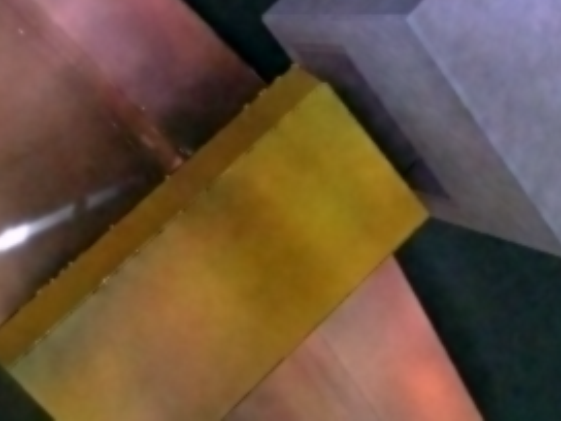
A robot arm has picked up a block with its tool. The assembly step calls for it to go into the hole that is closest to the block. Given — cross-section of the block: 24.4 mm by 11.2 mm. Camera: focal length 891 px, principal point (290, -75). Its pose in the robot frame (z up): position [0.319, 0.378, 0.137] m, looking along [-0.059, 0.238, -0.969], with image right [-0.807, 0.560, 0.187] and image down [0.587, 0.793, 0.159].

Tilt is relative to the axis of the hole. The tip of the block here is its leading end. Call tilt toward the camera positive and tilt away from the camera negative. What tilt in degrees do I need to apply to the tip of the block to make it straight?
-13°
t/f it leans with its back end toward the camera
false
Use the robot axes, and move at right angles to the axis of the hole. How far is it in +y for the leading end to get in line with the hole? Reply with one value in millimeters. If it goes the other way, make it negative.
1.0
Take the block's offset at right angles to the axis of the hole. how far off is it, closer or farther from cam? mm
closer, 2.3 mm
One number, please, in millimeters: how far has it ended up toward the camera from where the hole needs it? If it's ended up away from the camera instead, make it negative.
+2.3 mm
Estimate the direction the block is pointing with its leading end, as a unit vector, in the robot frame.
[-0.99, -0.03, -0.17]
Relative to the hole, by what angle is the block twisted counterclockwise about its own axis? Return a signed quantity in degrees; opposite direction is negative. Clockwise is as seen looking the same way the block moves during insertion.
-1
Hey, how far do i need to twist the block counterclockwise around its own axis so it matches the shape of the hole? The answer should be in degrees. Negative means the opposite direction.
1
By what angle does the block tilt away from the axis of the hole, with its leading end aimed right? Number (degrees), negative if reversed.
5
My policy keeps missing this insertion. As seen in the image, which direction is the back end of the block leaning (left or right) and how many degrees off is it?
Left, 5 degrees
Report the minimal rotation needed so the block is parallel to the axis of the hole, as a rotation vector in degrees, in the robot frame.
[1, -13, -2]
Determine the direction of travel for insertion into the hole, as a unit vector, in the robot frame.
[-0.92, 0.00, -0.39]
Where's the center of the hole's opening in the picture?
(372, 123)
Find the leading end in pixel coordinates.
(362, 137)
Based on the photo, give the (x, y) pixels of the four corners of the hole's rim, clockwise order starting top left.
(297, 50), (345, 53), (451, 200), (396, 184)
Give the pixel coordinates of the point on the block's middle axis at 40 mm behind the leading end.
(126, 358)
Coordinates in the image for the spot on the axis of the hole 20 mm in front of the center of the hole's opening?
(273, 234)
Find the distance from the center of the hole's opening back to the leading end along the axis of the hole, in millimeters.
3.3 mm
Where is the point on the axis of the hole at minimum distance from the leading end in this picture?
(357, 140)
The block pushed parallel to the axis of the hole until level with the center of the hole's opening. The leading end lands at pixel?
(377, 119)
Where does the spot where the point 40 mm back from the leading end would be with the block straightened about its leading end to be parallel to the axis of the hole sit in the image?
(138, 386)
